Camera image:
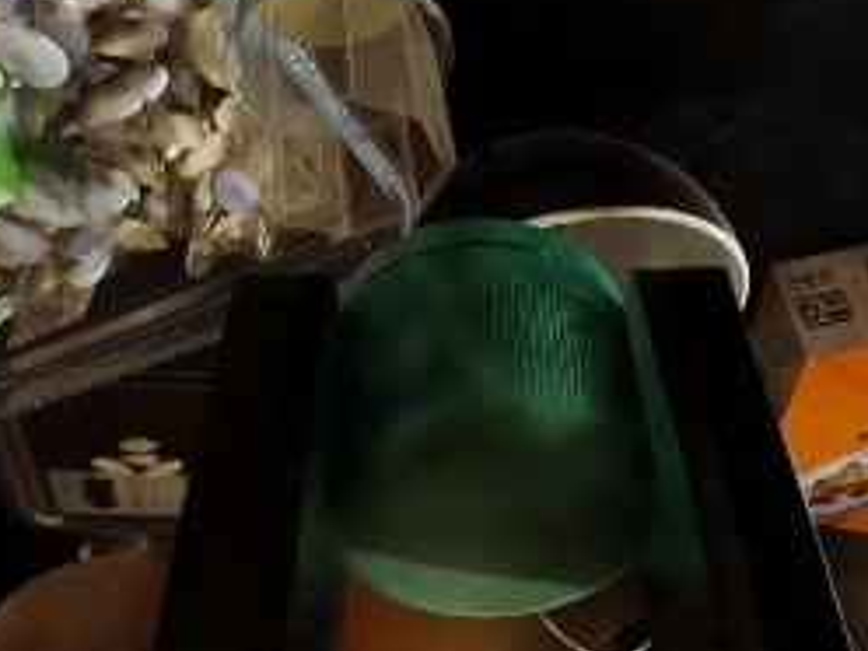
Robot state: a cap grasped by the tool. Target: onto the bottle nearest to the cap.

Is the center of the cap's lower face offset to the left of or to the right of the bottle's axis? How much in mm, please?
9.4 mm right
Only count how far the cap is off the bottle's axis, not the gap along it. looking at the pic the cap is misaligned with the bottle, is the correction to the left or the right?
to the left
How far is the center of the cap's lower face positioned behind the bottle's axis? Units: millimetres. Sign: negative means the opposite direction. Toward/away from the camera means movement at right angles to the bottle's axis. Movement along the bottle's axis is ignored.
2.1
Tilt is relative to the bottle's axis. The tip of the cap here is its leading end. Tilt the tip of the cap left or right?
Left
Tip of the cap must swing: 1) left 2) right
1
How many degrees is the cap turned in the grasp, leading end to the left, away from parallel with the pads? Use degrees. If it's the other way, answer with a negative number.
0
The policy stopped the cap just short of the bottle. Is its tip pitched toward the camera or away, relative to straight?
Its tip is pitched away from the camera.
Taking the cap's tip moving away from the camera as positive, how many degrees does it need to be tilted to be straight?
-16°
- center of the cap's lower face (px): (480, 334)
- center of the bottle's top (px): (349, 170)
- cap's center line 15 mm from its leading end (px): (486, 468)
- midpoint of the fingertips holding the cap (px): (480, 361)
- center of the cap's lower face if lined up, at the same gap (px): (368, 338)
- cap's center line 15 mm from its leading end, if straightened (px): (514, 492)
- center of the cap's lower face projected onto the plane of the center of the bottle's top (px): (447, 170)
